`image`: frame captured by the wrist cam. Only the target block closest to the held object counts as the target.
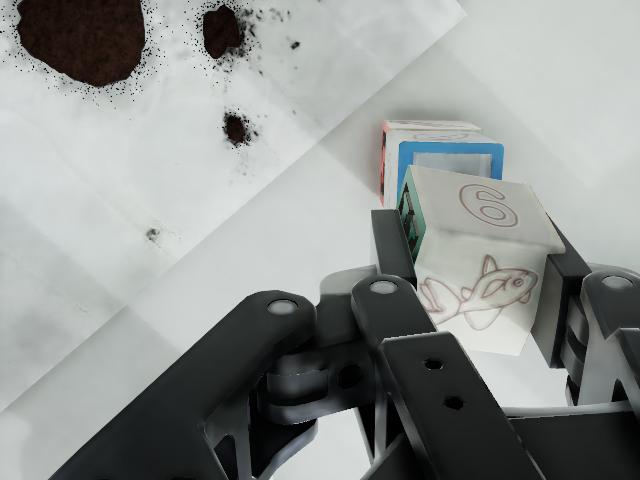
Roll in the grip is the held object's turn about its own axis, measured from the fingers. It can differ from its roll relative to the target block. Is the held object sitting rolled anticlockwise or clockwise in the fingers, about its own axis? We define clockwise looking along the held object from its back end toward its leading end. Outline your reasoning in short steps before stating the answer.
Across its leading end, its midline runs from (393, 216) to (508, 234)
Square in the fingers, that would run from (391, 227) to (511, 224)
So it's rolled about 12° clockwise
Final answer: clockwise
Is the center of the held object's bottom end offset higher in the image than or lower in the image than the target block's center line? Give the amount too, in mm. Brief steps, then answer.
Leading end at (451, 225), target block at (449, 193)
Gap along the axis ≈ 26.5 mm
Pushed straight on, it lands at (433, 203)
Its miss has a component of 9.4 px toward the bottom of the picture
Scale that way ≈ 3.44 px/mm
Offset = 9.4 / 3.44 = 2.7 mm
Final answer: lower, 2.7 mm
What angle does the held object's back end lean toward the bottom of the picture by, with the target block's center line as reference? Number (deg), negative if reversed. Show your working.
Leading end at (451, 225)
20 mm back along its center line: (467, 271)
If it were straight, that would be at (469, 247)
The difference has a component of 24.9 px toward the bottom of the picture
At about 4.3 px/mm, that's 24.9 / 4.3 = 5.8 mm
Its back end leans asin(5.8 / 20) = 17° that way, so its leading end points toward the top of the picture
Final answer: 17
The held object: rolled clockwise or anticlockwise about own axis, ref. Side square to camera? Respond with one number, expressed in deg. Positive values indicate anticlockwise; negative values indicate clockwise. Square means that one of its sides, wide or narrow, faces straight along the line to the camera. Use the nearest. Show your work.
Across its leading end, its midline runs from (393, 216) to (508, 234)
Square to the camera, that would run from (394, 244) to (510, 205)
So it's rolled about 32° clockwise
Final answer: -32
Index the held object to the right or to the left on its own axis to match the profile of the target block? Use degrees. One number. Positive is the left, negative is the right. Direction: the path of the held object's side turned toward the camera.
9
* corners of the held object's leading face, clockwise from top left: (408, 162), (528, 182), (490, 282), (379, 265)
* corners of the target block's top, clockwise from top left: (398, 141), (506, 143), (497, 244), (394, 242)
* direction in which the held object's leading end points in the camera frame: [-0.02, -0.53, 0.85]
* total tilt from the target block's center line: 17°
